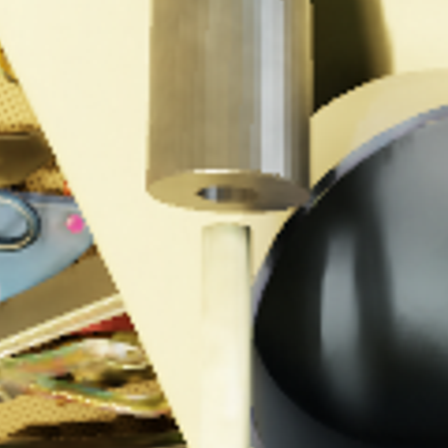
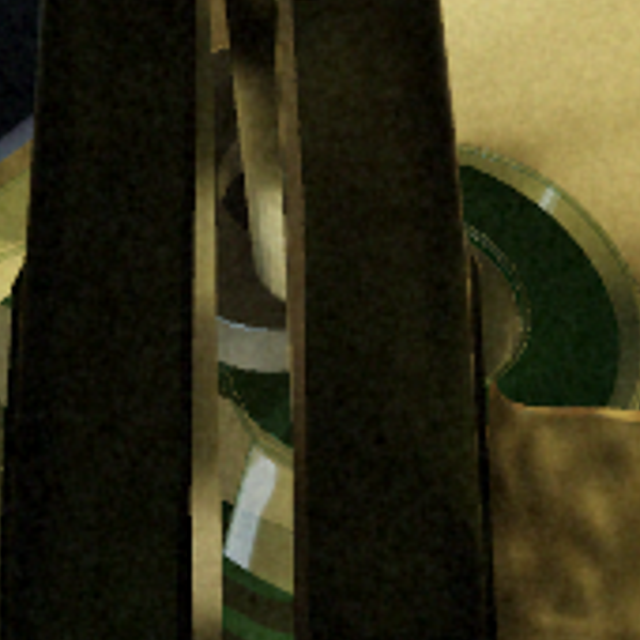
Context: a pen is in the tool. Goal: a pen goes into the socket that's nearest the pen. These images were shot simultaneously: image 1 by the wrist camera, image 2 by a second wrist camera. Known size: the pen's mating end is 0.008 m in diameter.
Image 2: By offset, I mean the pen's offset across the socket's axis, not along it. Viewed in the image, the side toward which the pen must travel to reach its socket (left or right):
Left
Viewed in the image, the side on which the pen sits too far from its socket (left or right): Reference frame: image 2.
Right
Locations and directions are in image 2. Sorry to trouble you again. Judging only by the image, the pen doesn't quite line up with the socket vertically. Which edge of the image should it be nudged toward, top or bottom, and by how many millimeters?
Top, 8.3 mm
